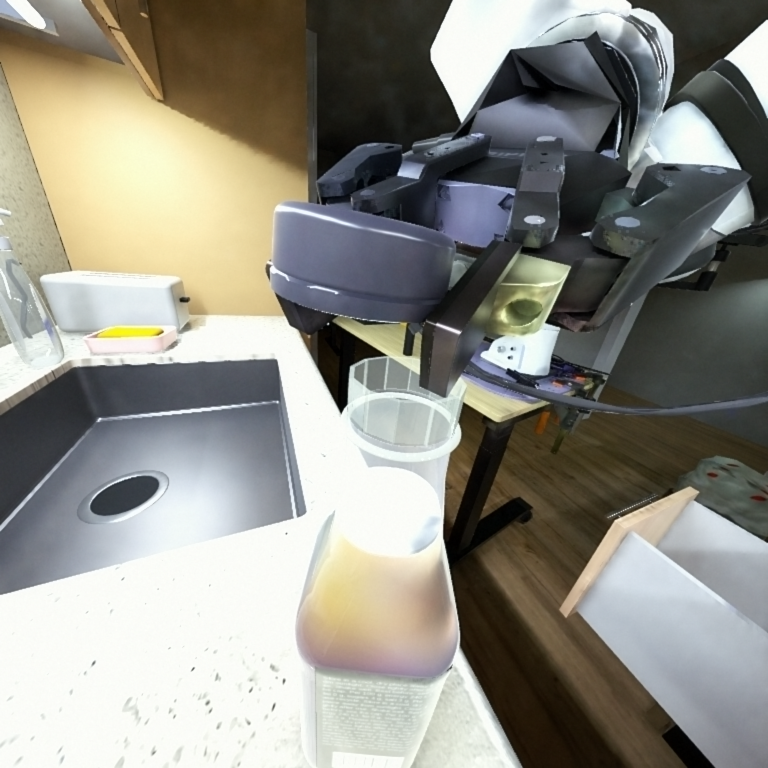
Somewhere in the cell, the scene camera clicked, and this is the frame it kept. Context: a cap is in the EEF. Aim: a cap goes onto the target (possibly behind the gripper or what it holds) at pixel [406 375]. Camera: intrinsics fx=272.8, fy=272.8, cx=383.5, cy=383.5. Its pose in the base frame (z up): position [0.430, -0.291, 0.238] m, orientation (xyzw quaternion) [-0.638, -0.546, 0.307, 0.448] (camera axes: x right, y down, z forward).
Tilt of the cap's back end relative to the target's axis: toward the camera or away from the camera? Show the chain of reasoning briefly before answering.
If it were straight, the cap would be seen about 83° from end-on
It's seen about 79° from end-on
Its back end leans 83 - 79 = 4° toward the camera, so its lower end points away from the camera
=> Toward

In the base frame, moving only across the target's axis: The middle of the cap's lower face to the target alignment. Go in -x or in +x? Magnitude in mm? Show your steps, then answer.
Move right ≈ 14.1 mm, along [0.25, 0.97, 0.00]
Move away from the camera ≈ 7.5 mm, along [-0.97, 0.25, 0.00]
x: 14.1 × 0.25 + 7.5 × -0.97 = -3.7 mm
=> -x, 3.7 mm

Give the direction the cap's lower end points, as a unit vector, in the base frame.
[-0.08, -0.06, -0.99]

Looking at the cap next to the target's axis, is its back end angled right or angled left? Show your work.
Lower end at [361, 296]
10 mm back along its center line: [367, 251]
If it were straight, that would be at [364, 250]
The difference has a component of 3.6 px right
At about 4.47 px/mm, that's 3.6 / 4.47 = 0.8 mm
Its back end leans asin(0.8 / 10) = 5° that way, so its lower end points left
=> Right

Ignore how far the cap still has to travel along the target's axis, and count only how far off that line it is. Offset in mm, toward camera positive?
7.5 mm

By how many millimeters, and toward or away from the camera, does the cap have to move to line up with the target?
7.5 mm away from the camera.

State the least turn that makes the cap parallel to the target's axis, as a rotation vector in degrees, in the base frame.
[4, -5, 0]

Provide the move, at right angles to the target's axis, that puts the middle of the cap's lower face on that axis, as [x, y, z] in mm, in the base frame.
[-3.7, 15.5, 0.0]

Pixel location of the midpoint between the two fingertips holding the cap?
[346, 332]

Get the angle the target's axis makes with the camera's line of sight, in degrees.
68°

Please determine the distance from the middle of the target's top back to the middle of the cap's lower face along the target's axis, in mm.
22.1 mm

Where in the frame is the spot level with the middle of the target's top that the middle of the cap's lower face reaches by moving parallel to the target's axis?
[356, 380]

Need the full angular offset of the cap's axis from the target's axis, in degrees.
6°
